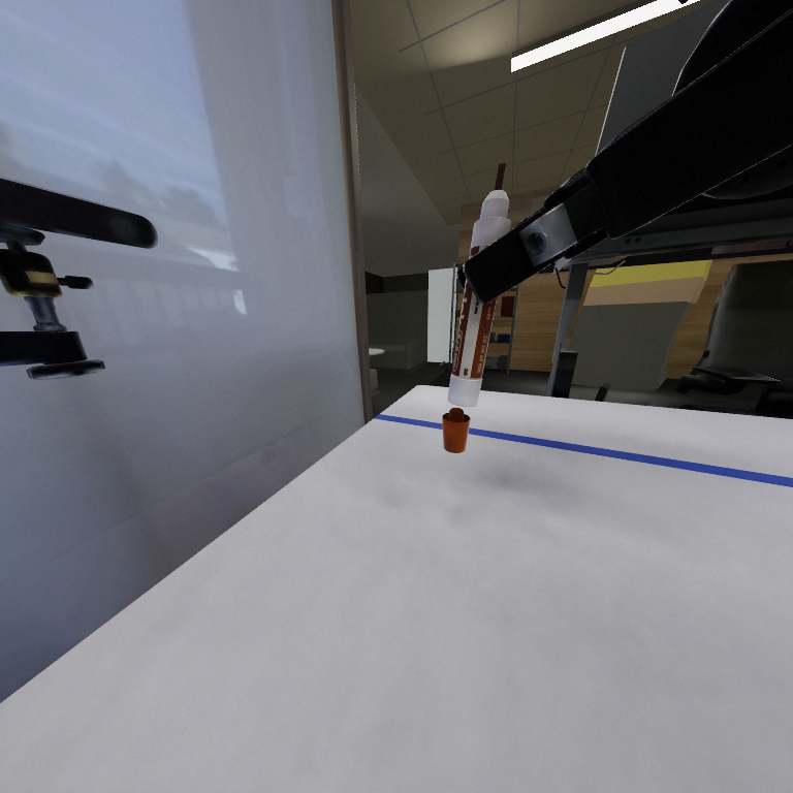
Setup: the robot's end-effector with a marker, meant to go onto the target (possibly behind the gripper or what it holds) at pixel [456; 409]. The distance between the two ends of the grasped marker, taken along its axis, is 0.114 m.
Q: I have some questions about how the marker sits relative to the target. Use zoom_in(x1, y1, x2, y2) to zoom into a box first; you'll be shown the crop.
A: zoom_in(410, 350, 520, 460)
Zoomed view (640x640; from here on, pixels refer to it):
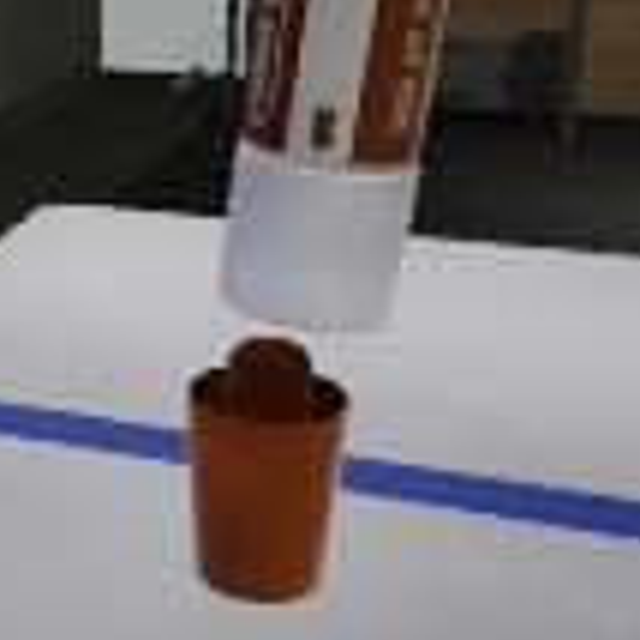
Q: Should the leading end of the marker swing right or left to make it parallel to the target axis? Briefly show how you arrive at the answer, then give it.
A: Leading end at (302, 303)
20 mm back along its center line: (334, 115)
If it were straight, that would be at (315, 114)
The difference has a component of 18.7 px right
At about 10.32 px/mm, that's 18.7 / 10.32 = 1.8 mm
Its back end leans asin(1.8 / 20) = 5° that way, so its leading end points left
=> right
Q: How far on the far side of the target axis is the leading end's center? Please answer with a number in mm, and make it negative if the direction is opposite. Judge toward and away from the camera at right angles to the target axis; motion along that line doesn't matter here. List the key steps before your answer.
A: Leading end at (302, 303), target at (270, 346)
Gap along the axis ≈ 7.8 mm
Pushed straight on, it lands at (298, 373)
Its miss has a component of 24.2 px towards the camera
Scale that way ≈ 3.31 px/mm
Offset = 24.2 / 3.31 = 7.3 mm
=> -7.3
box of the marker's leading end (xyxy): [216, 274, 391, 335]
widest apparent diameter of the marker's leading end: 176 px
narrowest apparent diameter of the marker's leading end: 54 px
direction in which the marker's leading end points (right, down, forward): [-0.07, 0.94, 0.32]
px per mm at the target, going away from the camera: 3.2
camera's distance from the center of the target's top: 16.1 cm
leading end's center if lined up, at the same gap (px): (274, 280)
